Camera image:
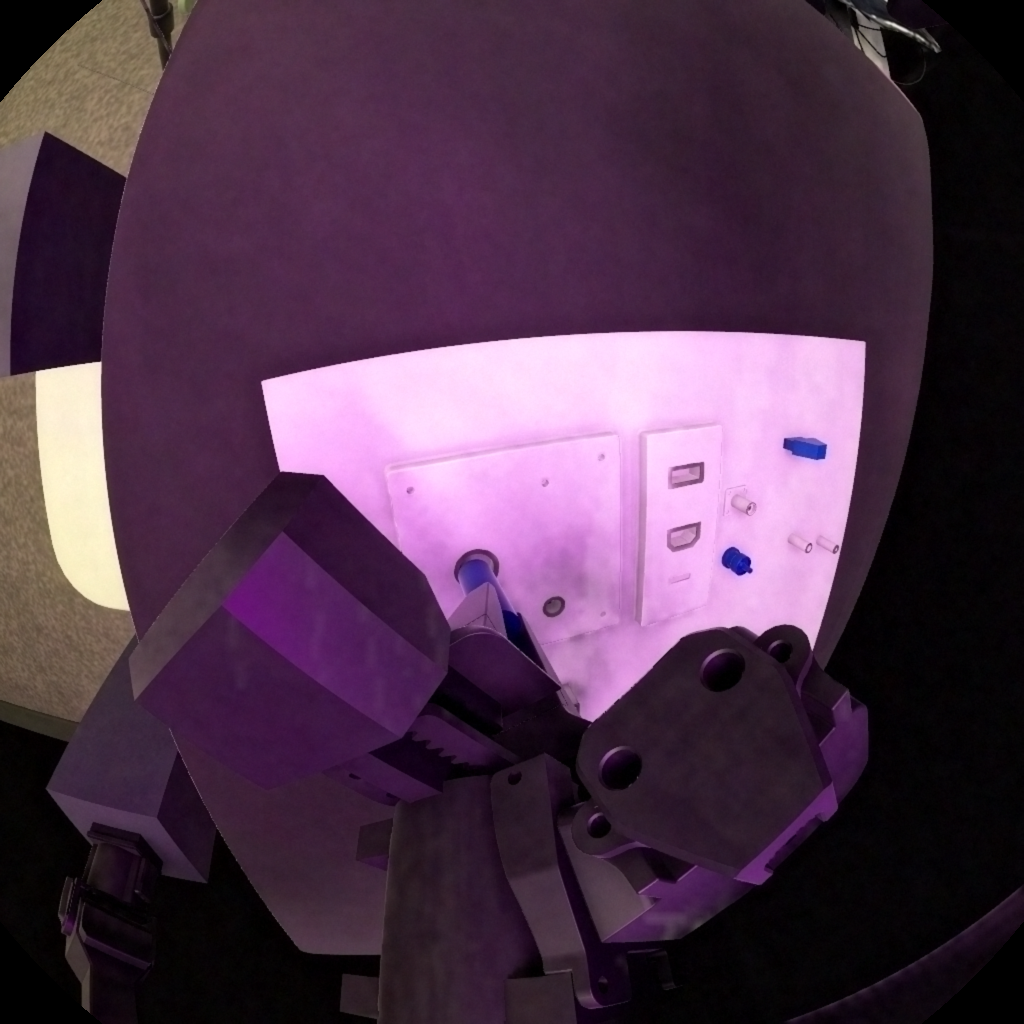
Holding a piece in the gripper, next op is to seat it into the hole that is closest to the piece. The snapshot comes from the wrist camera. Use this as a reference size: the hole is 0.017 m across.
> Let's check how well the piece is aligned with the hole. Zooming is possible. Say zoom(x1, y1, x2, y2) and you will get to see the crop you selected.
zoom(430, 510, 530, 610)
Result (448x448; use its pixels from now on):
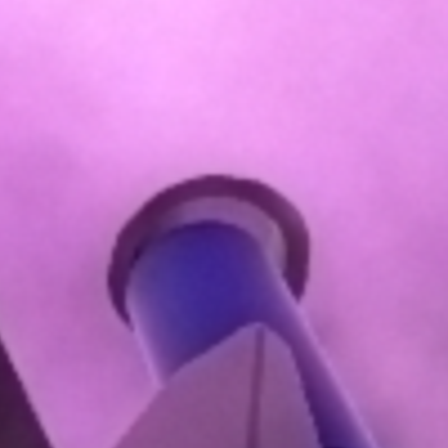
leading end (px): [201, 289]
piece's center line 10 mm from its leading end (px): [220, 331]
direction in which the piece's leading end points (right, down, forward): [-0.27, -0.29, 0.92]
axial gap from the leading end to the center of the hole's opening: 5 mm
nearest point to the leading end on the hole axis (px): [218, 289]
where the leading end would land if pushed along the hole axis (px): [193, 268]
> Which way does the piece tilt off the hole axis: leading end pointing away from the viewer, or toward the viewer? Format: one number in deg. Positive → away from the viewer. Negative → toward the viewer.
3
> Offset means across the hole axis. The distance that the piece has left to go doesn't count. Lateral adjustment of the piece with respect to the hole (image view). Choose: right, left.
Right
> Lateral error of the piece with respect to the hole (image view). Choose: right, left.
Left
